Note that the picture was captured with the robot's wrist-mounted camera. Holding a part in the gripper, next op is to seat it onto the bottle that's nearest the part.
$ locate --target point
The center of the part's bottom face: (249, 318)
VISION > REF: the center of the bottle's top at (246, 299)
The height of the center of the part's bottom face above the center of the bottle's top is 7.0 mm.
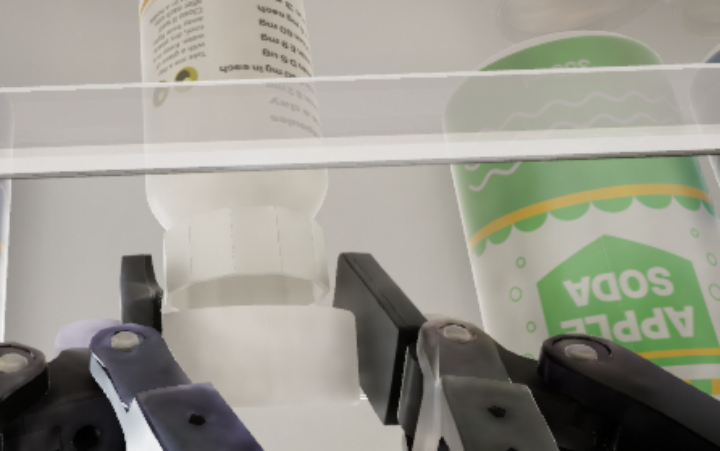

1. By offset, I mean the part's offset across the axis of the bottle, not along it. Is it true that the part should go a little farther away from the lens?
Yes
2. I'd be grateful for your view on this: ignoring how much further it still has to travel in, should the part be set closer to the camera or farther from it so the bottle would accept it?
farther
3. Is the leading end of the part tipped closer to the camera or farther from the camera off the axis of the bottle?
Closer
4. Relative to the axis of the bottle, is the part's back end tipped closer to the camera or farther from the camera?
Farther
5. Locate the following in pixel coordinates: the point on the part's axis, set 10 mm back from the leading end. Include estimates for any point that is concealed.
(251, 365)
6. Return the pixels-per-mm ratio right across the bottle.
4.3
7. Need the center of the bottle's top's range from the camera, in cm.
17.5 cm
